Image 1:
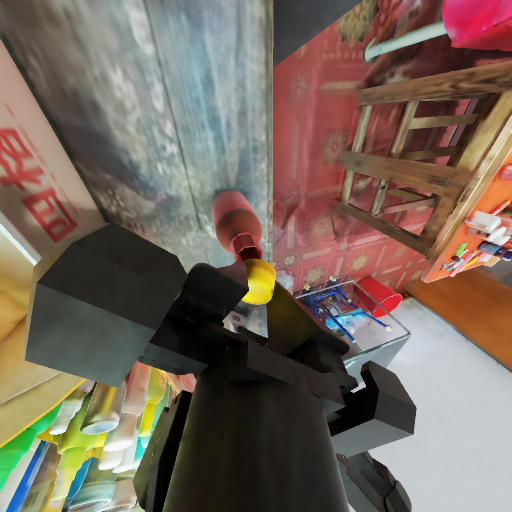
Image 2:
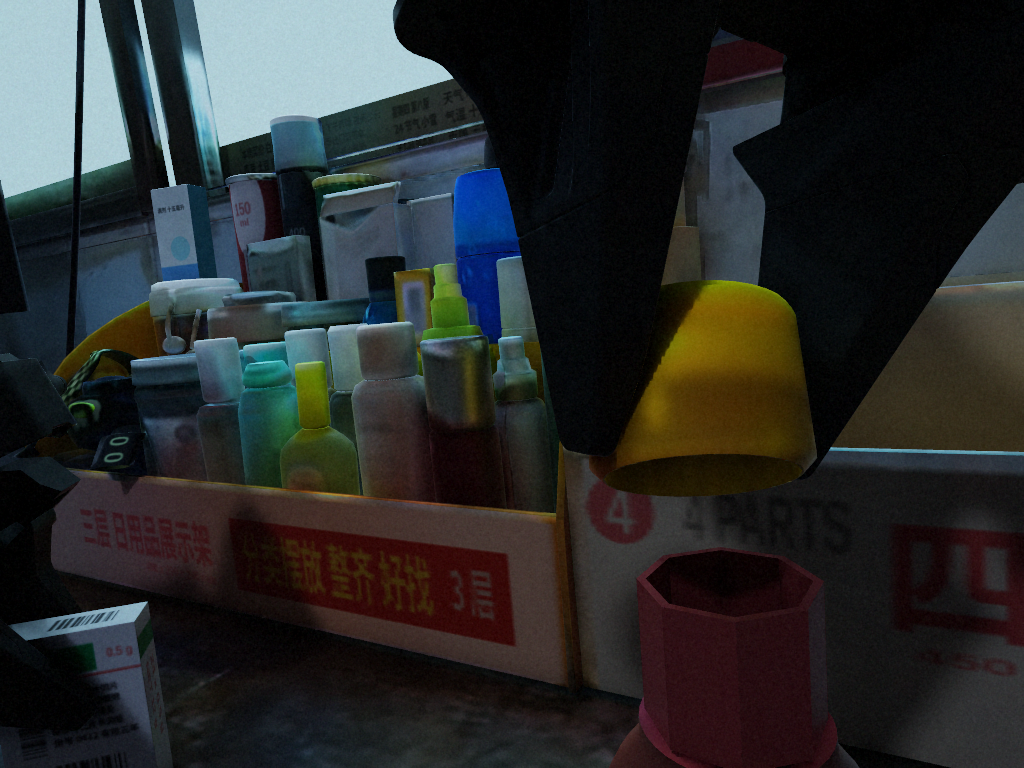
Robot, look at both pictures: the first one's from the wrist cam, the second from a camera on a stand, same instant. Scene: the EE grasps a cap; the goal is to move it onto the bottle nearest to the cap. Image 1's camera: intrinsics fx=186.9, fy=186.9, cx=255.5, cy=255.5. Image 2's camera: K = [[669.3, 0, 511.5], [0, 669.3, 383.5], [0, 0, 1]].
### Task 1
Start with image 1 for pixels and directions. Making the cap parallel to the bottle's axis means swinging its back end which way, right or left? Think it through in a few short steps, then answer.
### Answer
Leading end at (257, 270)
20 mm back along its center line: (253, 287)
If it were straight, that would be at (263, 284)
The difference has a component of 11.1 px left
At about 1.2 px/mm, that's 11.1 / 1.2 = 9.2 mm
Its back end leans asin(9.2 / 20) = 27° that way, so its leading end points right
Final answer: right
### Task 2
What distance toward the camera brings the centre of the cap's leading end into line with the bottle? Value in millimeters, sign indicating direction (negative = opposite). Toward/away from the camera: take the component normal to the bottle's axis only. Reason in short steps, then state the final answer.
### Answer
Image 1: leading end at (257, 270), bottle at (249, 257)
Image 2: leading end at (699, 478), bottle at (727, 579)
Let g be the gap along the axis, d the offset away from image 1's camera, and s the offset to the right in image 1
s ≈ 2.9 mm
In image 1 it looks 13.4 mm out along the axis: 0.61 g + 0.8 d - 0.01 s = 13.4
In image 2 it looks 15.1 mm out along the axis: 0.92 g - 0.01 d - 0.4 s = 15.1
Solving: g = 17.7 mm, d = 3.3 mm
Final answer: 3.3
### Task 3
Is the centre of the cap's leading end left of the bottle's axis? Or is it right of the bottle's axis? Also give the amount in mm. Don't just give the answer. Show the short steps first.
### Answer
Leading end at (257, 270), bottle at (249, 257)
Gap along the axis ≈ 17.7 mm
Pushed straight on, it lands at (253, 259)
Its miss has a component of 2.9 px right
Scale that way ≈ 1.02 px/mm
Offset = 2.9 / 1.02 = 2.8 mm
Final answer: right, 2.8 mm
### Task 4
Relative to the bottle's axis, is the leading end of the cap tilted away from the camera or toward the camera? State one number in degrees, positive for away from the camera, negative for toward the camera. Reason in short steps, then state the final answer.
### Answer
Leading end at (257, 270)
20 mm back along its center line: (253, 287)
If it were straight, that would be at (263, 284)
The difference has a component of 0.6 px away from the camera
At about 0.83 px/mm, that's 0.6 / 0.83 = 0.7 mm
Its back end leans asin(0.7 / 20) = 2° that way, so its leading end points toward the camera
Final answer: -2
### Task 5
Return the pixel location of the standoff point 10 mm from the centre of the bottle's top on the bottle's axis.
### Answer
(251, 263)
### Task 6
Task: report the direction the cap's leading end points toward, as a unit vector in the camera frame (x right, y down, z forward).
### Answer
[0.20, -0.70, 0.69]
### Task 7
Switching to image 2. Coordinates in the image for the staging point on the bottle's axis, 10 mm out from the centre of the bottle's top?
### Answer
(724, 519)
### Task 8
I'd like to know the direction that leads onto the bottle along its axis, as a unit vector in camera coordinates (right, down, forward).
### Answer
[0.08, 0.99, 0.11]
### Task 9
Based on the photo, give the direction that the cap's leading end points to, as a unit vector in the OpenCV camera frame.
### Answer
[-0.01, 0.94, -0.35]
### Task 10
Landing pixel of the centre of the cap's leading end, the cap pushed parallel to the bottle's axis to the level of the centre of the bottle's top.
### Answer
(705, 586)
